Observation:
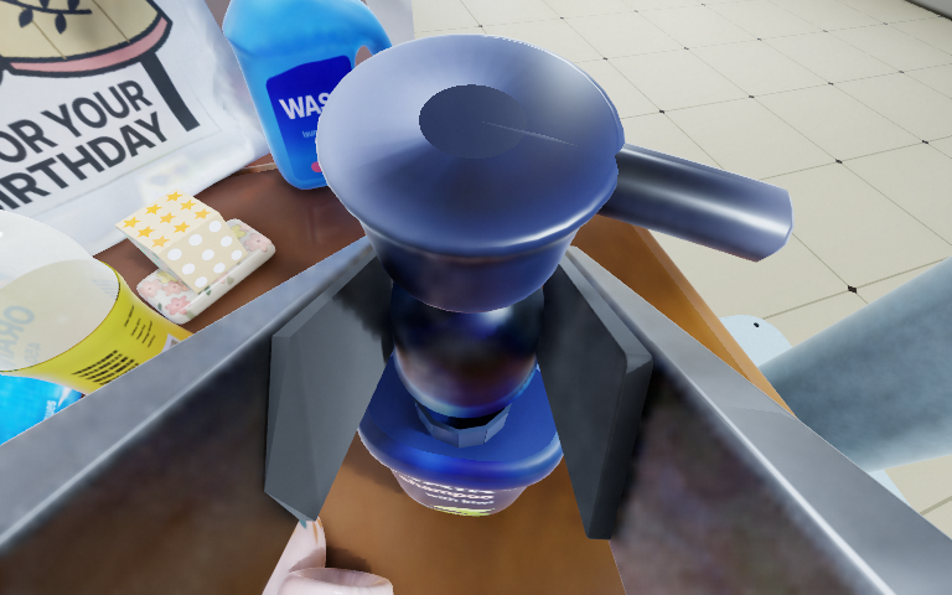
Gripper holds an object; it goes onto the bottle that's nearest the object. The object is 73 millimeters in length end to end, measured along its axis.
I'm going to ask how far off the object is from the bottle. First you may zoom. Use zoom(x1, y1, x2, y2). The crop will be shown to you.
zoom(130, 0, 710, 580)
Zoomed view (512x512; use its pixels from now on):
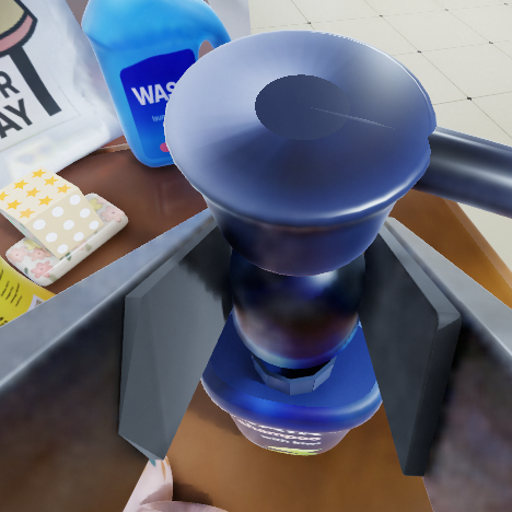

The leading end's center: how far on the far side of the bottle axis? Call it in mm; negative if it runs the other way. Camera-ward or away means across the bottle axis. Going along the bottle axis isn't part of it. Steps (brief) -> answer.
Leading end at (296, 301), bottle at (295, 335)
Gap along the axis ≈ 14.1 mm
Pushed straight on, it lands at (295, 319)
Its miss has a component of 16.0 px away from the camera
Scale that way ≈ 2.67 px/mm
Offset = 16.0 / 2.67 = 6.0 mm
So: 6.0

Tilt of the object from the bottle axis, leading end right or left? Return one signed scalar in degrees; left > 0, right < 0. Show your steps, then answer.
Leading end at (296, 301)
50 mm back along its center line: (299, 210)
If it were straight, that would be at (302, 185)
The difference has a component of 1.6 px left
At about 5.21 px/mm, that's 1.6 / 5.21 = 0.3 mm
Its top leans asin(0.3 / 50) = 0° that way
So: 0

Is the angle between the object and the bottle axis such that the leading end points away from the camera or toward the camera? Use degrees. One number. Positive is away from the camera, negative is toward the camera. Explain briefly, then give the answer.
Leading end at (296, 301)
50 mm back along its center line: (299, 210)
If it were straight, that would be at (302, 185)
The difference has a component of 23.9 px toward the camera
At about 3.76 px/mm, that's 23.9 / 3.76 = 6.4 mm
Its top leans asin(6.4 / 50) = 7° that way, so its leading end points away from the camera
So: 7
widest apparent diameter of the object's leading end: 130 px
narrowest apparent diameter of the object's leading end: 122 px
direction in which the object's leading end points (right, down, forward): [-0.03, 0.45, 0.89]
